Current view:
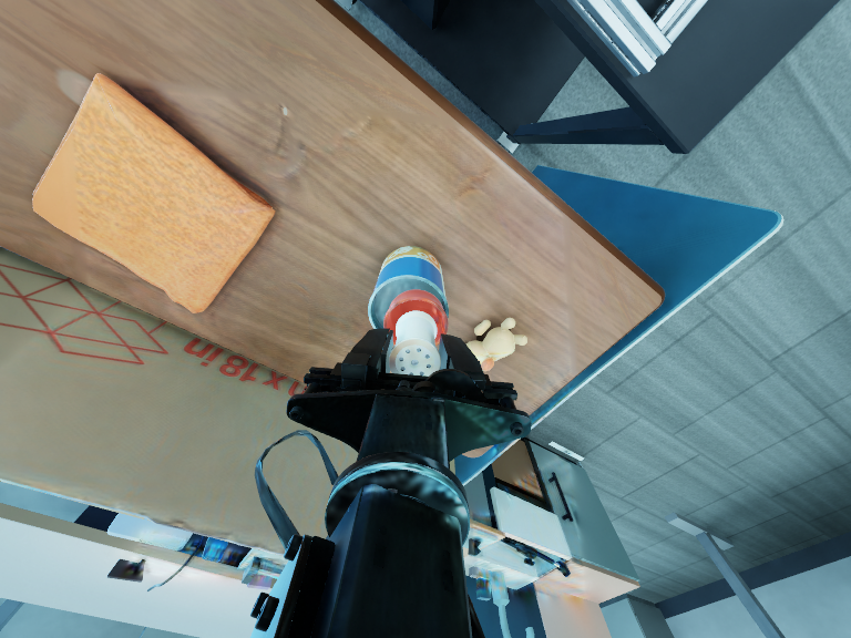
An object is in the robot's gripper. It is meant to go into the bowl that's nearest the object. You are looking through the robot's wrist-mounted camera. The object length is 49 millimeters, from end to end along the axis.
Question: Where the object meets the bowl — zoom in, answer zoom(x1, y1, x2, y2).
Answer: zoom(320, 290, 460, 430)
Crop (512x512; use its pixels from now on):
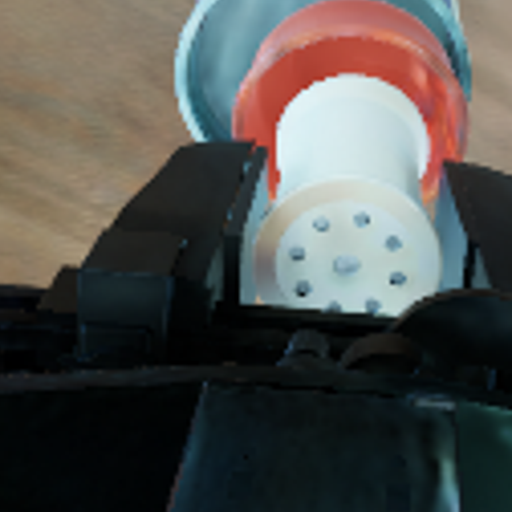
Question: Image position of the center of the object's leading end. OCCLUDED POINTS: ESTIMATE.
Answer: (352, 146)
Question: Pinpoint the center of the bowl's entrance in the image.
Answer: (350, 133)
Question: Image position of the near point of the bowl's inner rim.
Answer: (354, 37)
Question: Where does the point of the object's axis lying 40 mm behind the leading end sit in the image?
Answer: (348, 239)
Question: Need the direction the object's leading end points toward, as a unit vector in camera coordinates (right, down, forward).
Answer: [-0.01, -0.33, 0.94]
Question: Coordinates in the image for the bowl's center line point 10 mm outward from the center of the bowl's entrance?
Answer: (349, 161)
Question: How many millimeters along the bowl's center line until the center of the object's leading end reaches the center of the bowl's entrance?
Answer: 5 mm
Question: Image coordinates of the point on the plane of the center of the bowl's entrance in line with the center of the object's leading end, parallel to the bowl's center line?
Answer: (352, 132)
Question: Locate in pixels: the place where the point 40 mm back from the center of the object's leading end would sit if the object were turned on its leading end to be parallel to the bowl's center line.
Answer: (348, 279)
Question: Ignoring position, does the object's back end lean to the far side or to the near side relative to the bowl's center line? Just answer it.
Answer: Near side
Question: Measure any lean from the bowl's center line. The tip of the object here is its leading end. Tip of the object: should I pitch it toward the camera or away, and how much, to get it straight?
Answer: Toward, 11°
